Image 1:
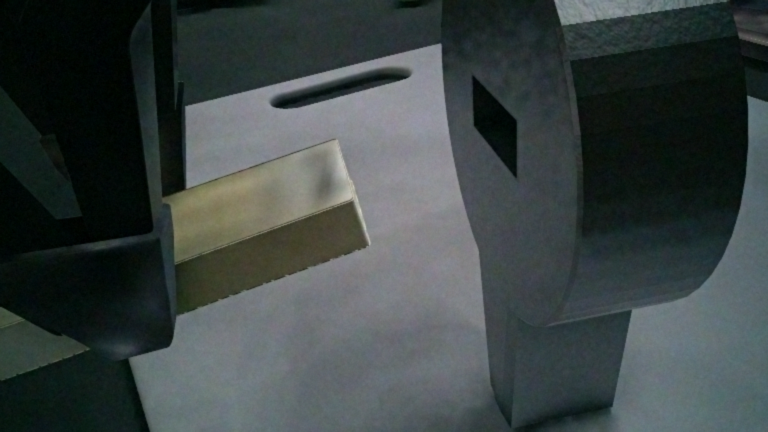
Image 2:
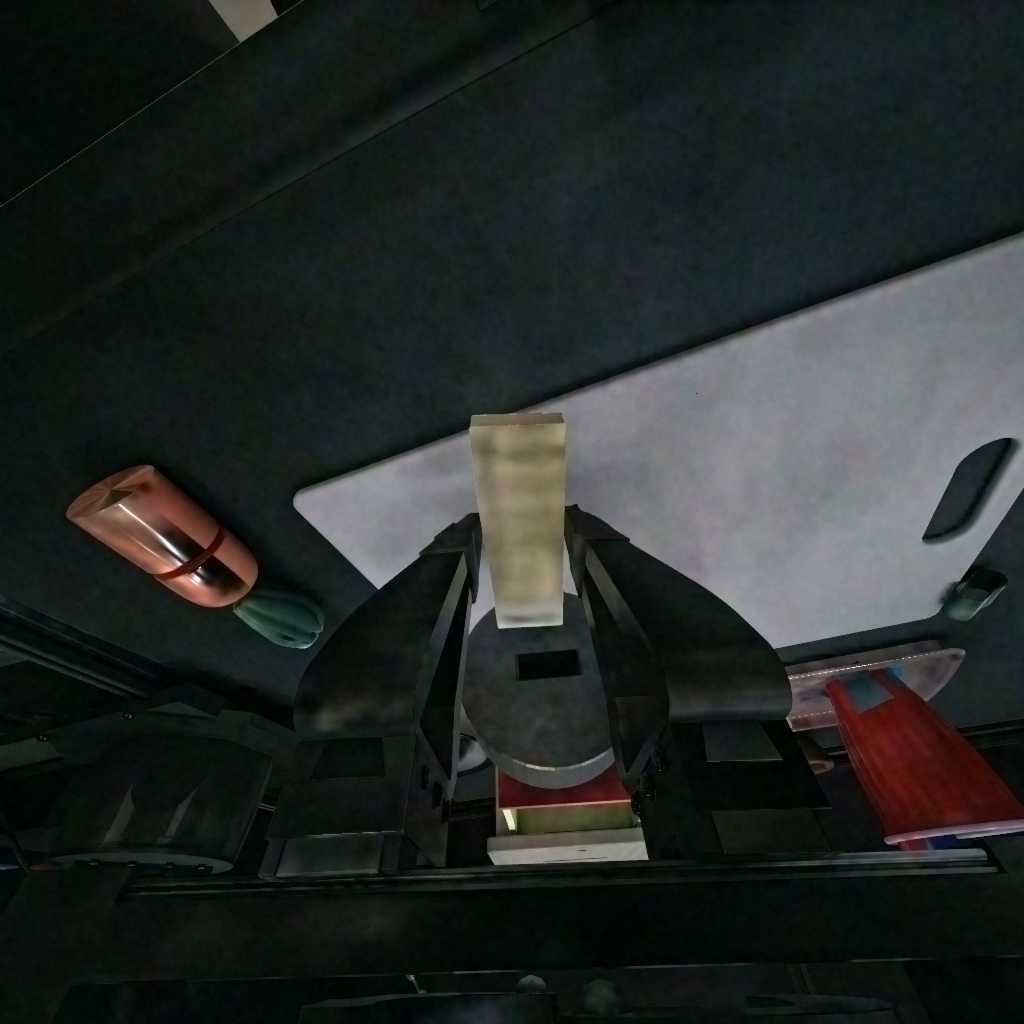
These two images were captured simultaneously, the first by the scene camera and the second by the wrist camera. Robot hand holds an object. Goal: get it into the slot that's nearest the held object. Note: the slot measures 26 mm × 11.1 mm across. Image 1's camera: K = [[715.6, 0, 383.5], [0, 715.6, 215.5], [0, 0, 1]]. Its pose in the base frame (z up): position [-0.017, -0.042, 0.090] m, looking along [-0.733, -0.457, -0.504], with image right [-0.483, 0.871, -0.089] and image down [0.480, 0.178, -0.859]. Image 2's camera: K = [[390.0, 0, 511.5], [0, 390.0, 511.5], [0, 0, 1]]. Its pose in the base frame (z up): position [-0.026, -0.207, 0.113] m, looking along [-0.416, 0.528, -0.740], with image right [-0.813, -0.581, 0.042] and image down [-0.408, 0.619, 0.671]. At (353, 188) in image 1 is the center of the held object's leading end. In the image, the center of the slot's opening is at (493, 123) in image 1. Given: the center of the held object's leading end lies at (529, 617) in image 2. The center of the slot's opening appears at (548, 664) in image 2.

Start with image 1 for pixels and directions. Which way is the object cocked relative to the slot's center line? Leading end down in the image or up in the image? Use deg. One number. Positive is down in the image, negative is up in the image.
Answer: -10
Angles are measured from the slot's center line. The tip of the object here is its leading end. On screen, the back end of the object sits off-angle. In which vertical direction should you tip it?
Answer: Up
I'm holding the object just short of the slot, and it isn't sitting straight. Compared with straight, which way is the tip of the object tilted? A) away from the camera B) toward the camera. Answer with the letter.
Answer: B
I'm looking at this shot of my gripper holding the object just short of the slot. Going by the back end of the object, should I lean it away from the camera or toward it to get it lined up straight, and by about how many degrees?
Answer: Toward the camera, 6°
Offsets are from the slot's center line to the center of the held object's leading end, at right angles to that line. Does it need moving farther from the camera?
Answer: Yes.
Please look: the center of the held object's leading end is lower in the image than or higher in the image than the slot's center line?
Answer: lower
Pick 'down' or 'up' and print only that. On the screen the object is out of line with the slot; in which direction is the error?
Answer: down
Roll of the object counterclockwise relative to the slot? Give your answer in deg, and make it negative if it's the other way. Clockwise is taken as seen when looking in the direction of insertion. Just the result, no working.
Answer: -2
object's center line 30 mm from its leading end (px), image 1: (195, 243)
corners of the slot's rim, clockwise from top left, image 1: (472, 74), (516, 120), (516, 179), (473, 125)
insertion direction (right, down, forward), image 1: [0.98, -0.17, 0.12]
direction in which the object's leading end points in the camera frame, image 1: [0.94, -0.33, 0.00]
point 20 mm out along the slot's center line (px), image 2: (547, 640)
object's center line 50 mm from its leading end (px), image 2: (523, 505)
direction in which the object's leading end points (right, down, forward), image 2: [0.07, 0.86, 0.51]
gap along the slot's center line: 28.1 mm
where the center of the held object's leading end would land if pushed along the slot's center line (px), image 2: (532, 653)
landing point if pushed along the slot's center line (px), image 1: (504, 163)
